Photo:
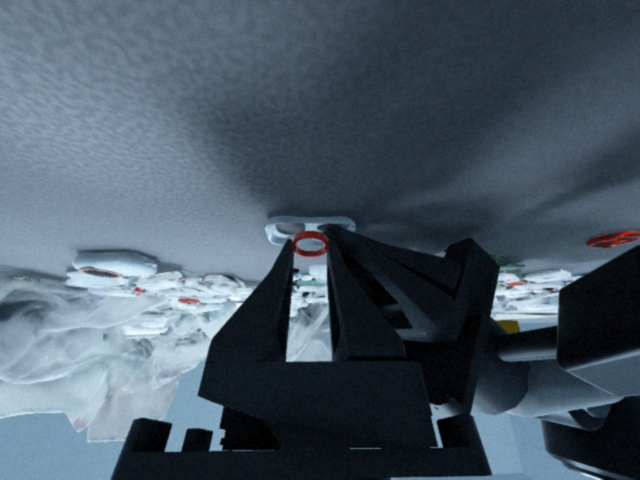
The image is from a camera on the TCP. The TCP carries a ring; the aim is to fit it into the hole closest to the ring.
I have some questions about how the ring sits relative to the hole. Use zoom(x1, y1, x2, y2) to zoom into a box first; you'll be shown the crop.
zoom(250, 130, 400, 280)
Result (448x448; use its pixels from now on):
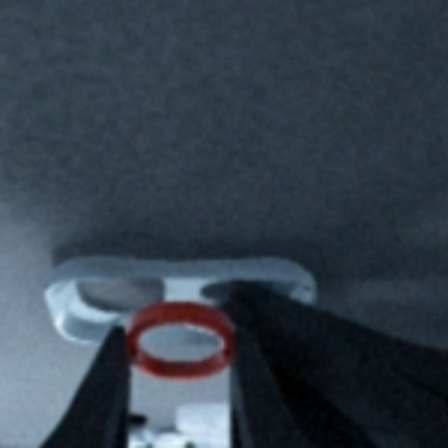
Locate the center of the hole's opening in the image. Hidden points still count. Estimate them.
(180, 313)
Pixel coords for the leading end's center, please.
(180, 334)
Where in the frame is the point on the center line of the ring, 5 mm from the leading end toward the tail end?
(180, 357)
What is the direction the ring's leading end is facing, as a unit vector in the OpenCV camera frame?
[-0.01, -0.88, 0.47]
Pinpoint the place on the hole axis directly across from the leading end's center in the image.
(180, 338)
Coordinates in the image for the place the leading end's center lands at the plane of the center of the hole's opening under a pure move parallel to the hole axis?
(180, 309)
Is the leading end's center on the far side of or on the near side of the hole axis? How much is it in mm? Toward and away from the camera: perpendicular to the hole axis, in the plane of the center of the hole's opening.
2 mm to the near side
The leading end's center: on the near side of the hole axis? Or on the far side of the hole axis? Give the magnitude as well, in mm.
2 mm to the near side
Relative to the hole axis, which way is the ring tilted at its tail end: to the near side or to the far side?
Near side
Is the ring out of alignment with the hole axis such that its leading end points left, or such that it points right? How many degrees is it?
1 degree right
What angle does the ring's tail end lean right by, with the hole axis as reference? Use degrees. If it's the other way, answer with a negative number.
-1
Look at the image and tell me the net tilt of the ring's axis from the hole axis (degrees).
7
